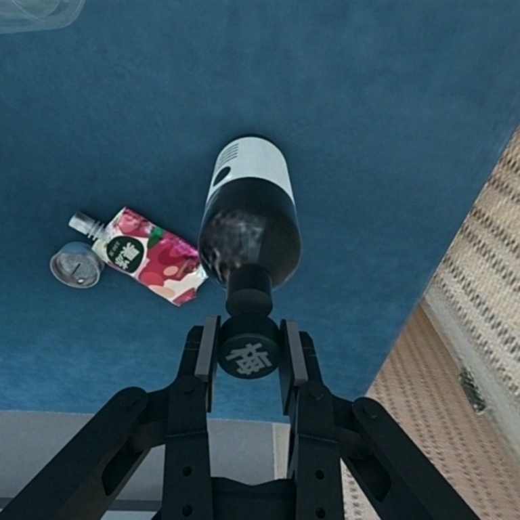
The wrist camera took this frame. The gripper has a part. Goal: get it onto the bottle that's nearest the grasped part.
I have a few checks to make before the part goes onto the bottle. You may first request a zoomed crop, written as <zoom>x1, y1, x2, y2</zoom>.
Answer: <zoom>190, 250, 300, 360</zoom>
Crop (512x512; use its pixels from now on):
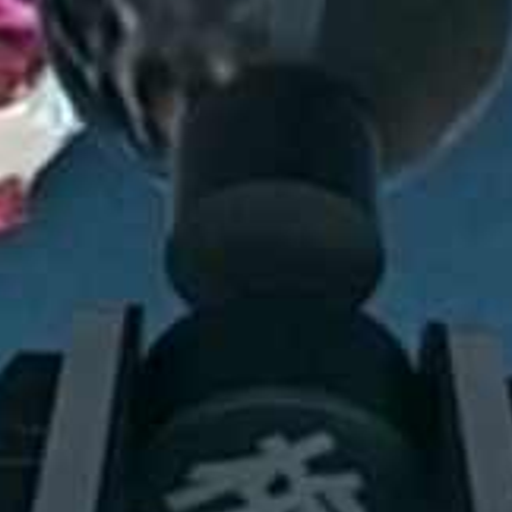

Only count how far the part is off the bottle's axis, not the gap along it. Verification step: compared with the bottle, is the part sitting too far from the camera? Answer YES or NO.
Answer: YES

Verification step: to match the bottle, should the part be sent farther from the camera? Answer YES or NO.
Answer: NO

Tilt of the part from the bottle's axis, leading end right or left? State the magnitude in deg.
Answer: 1° left

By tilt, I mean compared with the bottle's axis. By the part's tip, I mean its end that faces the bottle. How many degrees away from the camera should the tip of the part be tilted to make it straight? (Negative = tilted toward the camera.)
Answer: -6°

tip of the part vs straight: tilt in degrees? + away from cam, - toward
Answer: +6°

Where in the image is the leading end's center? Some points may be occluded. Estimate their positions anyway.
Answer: (276, 396)

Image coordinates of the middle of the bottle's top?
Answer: (275, 262)

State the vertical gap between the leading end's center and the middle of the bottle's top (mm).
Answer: 12.4

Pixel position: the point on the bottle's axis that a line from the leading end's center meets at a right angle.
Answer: (273, 348)

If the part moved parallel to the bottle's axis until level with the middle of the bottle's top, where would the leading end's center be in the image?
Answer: (278, 309)

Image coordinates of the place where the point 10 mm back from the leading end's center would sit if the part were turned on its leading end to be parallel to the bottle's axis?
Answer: (275, 475)
